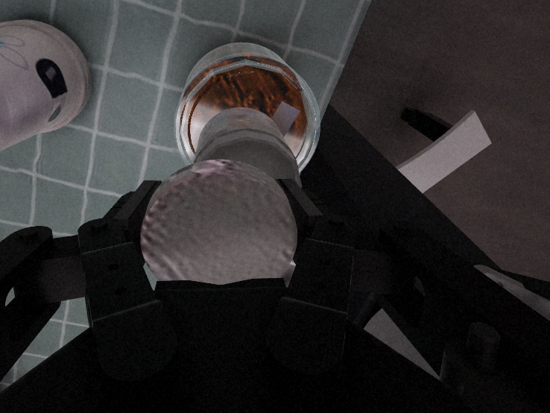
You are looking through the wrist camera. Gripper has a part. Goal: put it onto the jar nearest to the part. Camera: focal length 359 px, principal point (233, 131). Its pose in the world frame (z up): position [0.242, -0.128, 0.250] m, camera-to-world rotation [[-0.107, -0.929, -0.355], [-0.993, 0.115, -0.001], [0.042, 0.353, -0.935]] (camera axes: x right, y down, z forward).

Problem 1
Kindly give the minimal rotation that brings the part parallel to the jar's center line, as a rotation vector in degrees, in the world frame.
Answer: [0, 1, 0]

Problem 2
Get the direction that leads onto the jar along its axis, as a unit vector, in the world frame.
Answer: [0.00, 0.00, -1.00]

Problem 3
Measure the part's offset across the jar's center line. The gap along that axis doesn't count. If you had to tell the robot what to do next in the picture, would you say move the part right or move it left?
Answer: I'd say move it right.

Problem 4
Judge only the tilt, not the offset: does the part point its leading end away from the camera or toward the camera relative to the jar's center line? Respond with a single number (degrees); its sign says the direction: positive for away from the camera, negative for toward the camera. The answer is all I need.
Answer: -1

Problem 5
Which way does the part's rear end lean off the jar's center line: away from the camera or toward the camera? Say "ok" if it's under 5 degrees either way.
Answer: ok

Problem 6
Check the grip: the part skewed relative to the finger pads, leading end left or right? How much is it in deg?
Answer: 0 degrees

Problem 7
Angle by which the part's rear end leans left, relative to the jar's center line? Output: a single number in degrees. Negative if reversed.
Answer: 0

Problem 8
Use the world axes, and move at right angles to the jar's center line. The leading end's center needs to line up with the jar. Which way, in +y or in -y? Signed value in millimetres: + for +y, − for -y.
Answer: -12.1
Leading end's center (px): (219, 224)
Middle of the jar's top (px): (246, 188)
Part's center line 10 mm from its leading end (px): (219, 242)
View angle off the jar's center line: 30 degrees
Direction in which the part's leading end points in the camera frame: [-0.04, -0.37, 0.93]
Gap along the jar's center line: 25.1 mm
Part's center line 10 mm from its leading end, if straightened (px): (219, 241)
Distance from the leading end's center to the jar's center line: 12.1 mm
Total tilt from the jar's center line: 1 degree
